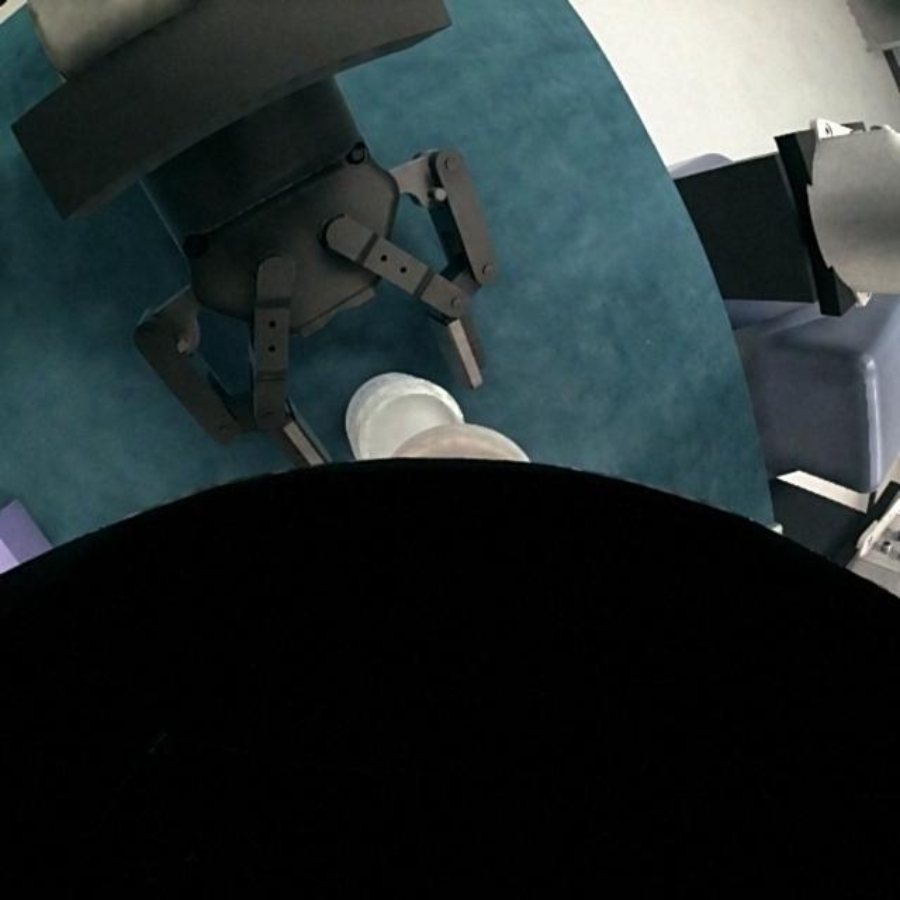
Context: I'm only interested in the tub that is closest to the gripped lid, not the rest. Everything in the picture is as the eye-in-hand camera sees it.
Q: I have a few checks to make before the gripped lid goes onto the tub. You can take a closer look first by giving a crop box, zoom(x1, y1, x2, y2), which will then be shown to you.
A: zoom(300, 310, 640, 650)
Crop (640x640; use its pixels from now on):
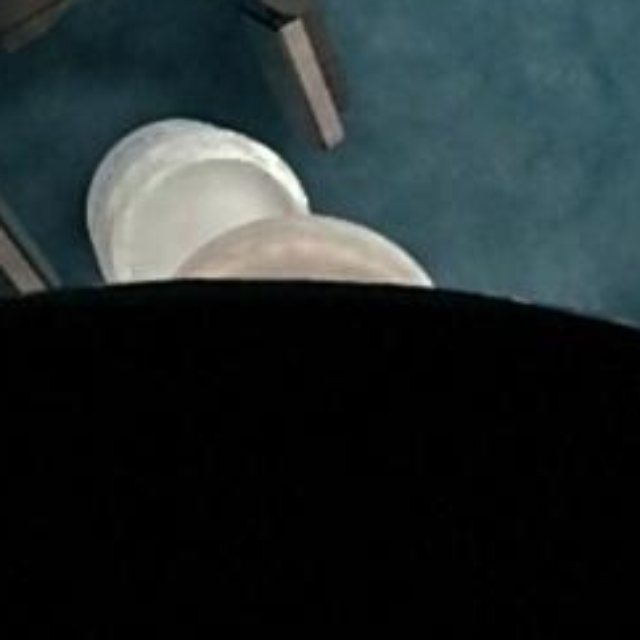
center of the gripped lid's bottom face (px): (299, 363)
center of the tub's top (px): (218, 250)
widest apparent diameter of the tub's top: 204 px
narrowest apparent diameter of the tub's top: 189 px
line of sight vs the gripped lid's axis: 25 deg
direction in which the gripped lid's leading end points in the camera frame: [0.02, -0.32, 0.95]
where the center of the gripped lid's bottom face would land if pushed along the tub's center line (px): (241, 299)
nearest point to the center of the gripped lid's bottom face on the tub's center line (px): (273, 304)
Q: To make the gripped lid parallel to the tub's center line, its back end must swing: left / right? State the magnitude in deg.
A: right, 19 deg
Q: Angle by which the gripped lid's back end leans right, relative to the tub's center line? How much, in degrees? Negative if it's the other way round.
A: -19
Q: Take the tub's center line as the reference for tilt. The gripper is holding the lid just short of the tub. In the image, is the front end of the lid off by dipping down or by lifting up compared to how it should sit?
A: up
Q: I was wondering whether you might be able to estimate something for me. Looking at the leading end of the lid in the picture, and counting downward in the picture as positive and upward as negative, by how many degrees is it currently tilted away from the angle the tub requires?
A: -4°
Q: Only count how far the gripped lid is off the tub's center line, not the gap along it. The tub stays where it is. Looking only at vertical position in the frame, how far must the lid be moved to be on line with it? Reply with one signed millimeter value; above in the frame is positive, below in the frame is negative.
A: +11.5 mm
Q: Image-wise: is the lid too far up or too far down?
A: Too far down
